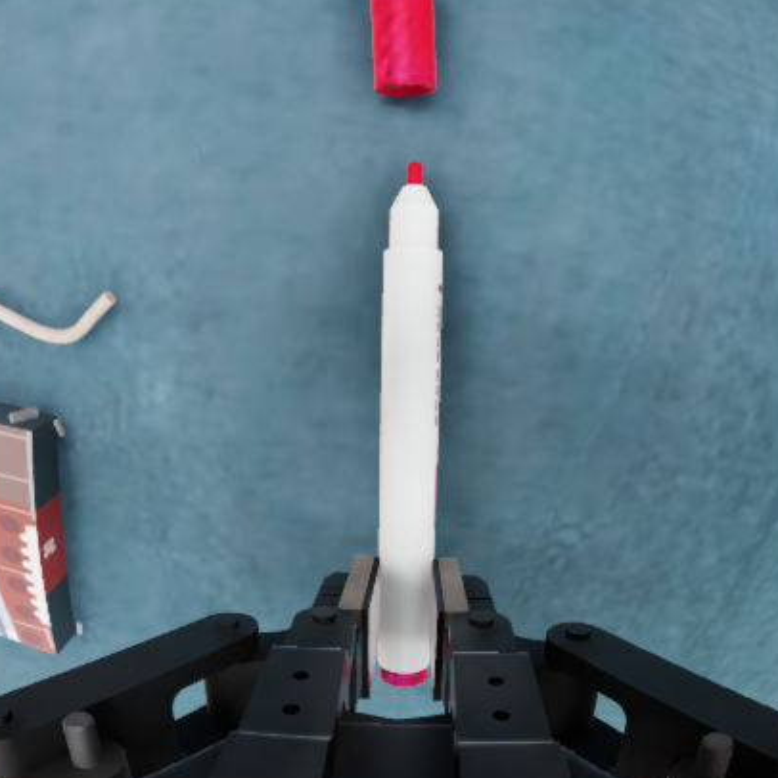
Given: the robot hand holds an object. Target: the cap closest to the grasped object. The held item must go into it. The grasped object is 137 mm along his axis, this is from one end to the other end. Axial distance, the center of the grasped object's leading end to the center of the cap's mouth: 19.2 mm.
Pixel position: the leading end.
(415, 162)

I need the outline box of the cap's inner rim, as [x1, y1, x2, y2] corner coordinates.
[379, 85, 432, 95]

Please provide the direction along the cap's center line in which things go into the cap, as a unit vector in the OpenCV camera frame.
[-0.04, -0.93, -0.38]

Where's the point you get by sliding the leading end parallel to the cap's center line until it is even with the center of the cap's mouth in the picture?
(412, 90)

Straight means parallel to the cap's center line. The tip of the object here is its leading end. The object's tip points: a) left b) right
b

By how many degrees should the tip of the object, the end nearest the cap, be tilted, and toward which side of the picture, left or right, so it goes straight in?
3° to the left

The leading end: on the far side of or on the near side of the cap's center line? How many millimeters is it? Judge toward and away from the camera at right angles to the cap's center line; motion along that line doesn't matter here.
Hard to tell from this view: probably between 7.0 mm to the near side and 5.0 mm to the far side. A closer look or another angle would help.

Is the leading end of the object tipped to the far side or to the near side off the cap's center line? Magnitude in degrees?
16° to the far side

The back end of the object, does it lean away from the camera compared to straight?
No

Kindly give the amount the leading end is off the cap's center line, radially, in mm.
1.6
